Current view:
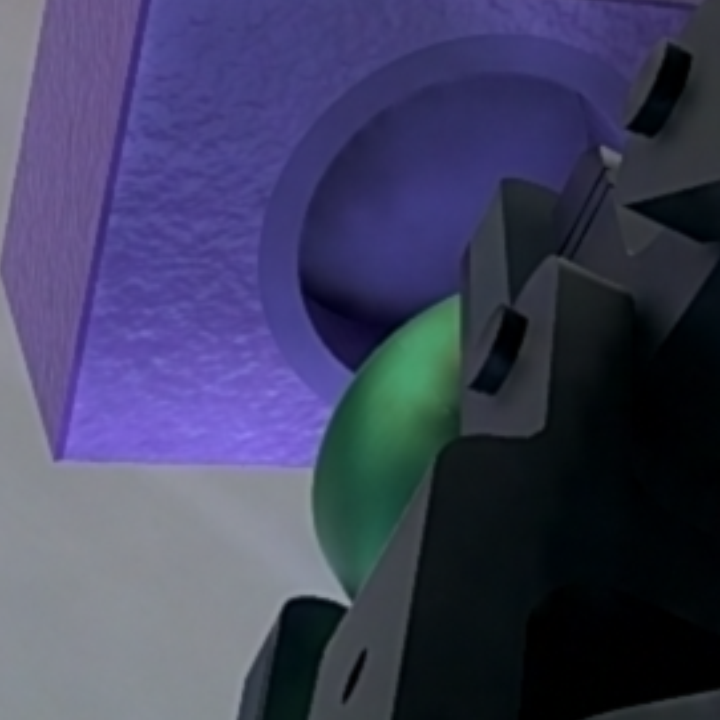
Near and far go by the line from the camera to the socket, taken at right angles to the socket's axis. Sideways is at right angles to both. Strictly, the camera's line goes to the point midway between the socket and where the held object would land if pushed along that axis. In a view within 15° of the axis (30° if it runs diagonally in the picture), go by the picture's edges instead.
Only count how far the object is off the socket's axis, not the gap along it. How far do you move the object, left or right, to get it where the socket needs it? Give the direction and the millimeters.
8.4 mm right
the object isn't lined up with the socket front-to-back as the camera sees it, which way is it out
forward, toward the camera
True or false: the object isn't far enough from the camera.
True
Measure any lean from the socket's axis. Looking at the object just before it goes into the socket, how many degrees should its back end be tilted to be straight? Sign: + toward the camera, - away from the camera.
+4°
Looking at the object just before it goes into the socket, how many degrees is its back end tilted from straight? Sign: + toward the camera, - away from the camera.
-4°
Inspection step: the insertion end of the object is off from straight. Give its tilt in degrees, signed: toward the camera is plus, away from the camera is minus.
4°
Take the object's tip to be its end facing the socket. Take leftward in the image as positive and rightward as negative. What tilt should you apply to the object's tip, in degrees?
-4°
